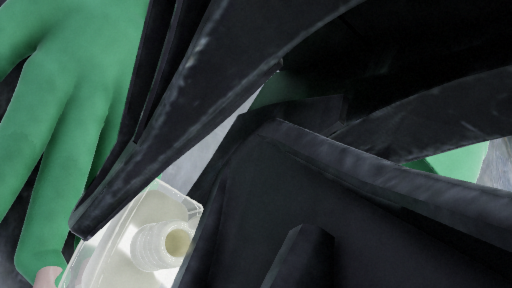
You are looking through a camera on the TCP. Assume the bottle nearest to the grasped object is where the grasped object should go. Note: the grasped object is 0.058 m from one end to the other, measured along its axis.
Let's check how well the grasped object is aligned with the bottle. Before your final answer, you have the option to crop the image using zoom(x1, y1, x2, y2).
zoom(140, 188, 240, 288)
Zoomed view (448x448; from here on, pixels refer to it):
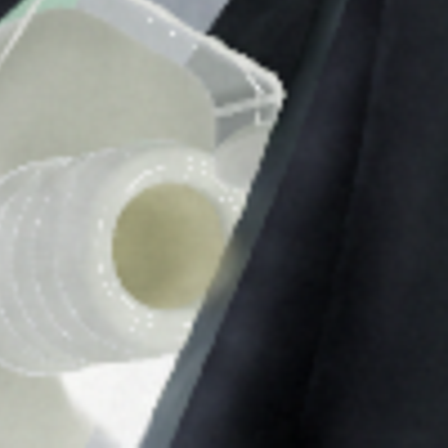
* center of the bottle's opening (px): (172, 244)

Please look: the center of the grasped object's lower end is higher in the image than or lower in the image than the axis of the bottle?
higher

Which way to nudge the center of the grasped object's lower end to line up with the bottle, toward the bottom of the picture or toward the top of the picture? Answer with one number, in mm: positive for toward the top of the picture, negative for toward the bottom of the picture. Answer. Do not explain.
-4

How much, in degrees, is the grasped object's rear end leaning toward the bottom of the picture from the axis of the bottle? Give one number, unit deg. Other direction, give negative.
5
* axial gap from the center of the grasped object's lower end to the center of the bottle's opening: 8 mm
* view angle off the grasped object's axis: 24°

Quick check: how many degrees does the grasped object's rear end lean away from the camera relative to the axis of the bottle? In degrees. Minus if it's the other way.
-7

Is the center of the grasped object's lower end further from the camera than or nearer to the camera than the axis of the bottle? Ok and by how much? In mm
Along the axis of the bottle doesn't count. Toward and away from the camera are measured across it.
0 mm
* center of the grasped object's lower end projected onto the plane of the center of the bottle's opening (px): (155, 176)
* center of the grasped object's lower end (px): (232, 156)
